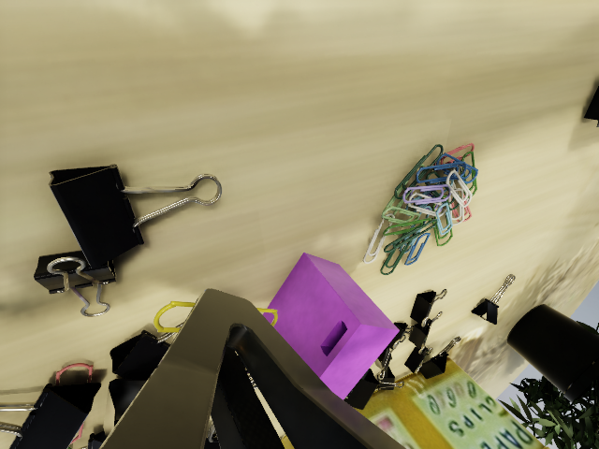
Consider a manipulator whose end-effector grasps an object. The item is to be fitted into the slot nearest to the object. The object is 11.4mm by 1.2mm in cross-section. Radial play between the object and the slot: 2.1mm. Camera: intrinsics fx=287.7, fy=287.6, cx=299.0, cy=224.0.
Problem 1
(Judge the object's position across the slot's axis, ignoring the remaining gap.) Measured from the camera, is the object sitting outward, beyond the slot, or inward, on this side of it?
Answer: Outward

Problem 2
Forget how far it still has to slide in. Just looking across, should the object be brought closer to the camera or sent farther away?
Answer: closer

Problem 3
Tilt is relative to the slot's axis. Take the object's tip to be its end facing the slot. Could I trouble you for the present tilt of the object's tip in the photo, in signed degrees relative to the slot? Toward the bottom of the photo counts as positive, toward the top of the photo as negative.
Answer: -4°

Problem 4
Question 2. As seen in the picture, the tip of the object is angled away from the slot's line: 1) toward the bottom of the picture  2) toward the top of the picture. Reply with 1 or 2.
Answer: 2

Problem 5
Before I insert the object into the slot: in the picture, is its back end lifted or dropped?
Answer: Dropped

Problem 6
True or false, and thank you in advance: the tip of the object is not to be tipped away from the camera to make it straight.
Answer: True

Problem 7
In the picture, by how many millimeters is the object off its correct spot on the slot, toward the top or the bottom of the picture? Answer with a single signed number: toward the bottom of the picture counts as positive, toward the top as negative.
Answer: -3 mm

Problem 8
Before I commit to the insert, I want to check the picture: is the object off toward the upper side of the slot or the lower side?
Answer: It's off toward the upper side in the picture.
